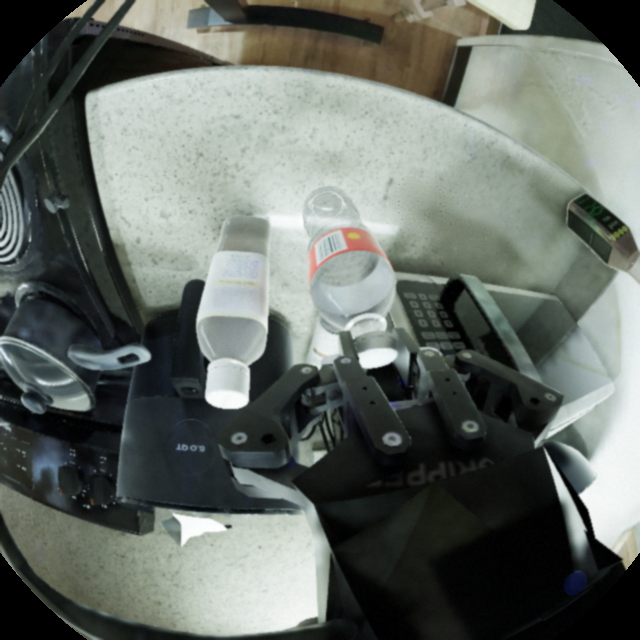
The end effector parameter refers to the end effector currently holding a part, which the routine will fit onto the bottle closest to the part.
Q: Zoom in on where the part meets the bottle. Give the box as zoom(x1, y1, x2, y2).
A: zoom(320, 290, 420, 390)
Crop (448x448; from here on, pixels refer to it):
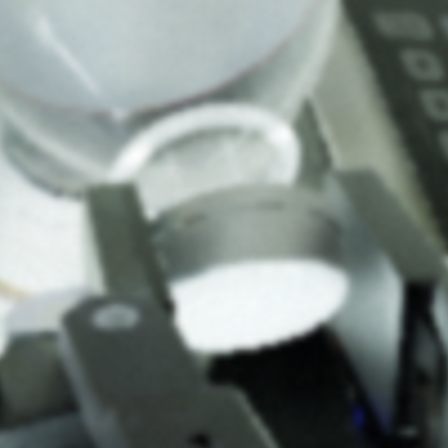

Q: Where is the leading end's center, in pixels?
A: (235, 235)

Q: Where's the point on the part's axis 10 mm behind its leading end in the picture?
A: (247, 301)

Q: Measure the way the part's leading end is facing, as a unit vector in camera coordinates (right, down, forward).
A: [-0.06, -0.83, 0.55]

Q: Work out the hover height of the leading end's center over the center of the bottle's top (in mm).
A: 5

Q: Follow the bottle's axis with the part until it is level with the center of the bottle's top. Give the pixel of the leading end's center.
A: (227, 208)

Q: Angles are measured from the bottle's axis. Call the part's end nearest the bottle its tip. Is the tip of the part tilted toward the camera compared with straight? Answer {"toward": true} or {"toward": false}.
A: {"toward": true}

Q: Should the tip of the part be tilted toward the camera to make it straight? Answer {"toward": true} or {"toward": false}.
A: {"toward": false}

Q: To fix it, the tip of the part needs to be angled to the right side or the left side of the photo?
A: It needs to be angled to the left side.

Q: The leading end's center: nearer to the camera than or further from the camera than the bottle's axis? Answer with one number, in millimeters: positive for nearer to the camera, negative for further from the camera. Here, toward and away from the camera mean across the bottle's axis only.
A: 4
